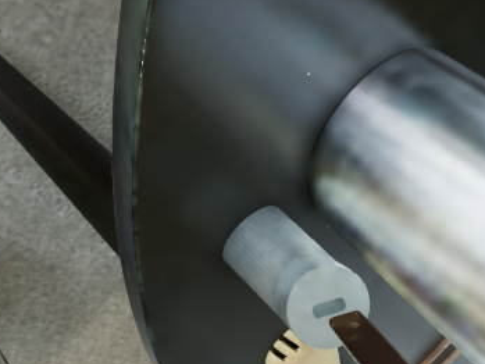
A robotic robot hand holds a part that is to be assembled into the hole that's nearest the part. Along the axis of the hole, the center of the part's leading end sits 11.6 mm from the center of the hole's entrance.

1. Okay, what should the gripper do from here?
Tilt the part's tail end 2.3° to the right and 2.3° toward the top of the picture, pivoting on its leading end. Shift the part 4.0 mm to the left and 2.5 mm toward the top of the picture. Then slide it straight in.

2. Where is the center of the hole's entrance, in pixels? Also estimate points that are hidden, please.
(329, 307)

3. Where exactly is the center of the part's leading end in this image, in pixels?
(344, 318)

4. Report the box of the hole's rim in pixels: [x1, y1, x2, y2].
[312, 297, 345, 318]

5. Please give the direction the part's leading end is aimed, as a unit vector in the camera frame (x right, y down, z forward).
[-0.27, -0.25, 0.93]

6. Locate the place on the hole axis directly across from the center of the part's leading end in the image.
(335, 313)

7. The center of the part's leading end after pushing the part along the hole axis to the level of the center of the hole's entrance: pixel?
(337, 312)

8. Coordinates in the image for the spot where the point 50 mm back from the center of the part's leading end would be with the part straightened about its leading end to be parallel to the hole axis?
(380, 350)
